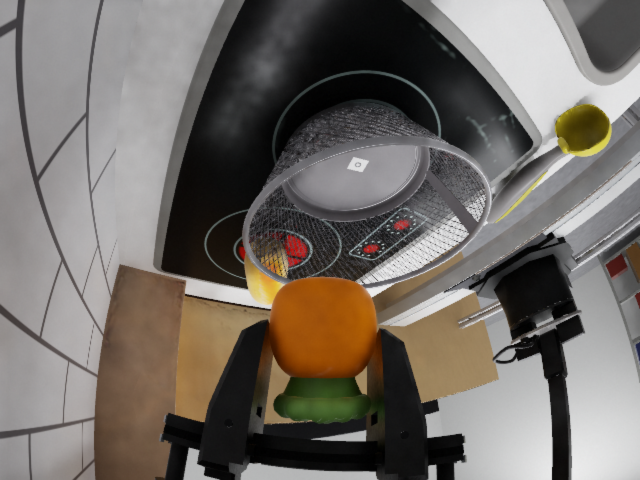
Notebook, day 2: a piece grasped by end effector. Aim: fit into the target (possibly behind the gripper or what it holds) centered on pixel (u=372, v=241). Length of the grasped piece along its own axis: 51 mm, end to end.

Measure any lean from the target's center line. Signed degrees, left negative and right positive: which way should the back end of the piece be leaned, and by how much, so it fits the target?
+6°
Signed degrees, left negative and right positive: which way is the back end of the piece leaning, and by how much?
-6°
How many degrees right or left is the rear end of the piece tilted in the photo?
6° left.
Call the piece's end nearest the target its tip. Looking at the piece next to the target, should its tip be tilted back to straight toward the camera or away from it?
Its tip should be tilted back away from the camera.
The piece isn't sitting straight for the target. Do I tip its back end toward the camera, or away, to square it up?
Toward
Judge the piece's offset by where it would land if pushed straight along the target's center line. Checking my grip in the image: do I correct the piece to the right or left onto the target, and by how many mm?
Right, 24.1 mm
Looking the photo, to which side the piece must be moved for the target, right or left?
Right
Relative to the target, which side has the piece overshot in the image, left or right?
Left
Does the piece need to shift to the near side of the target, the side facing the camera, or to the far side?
far
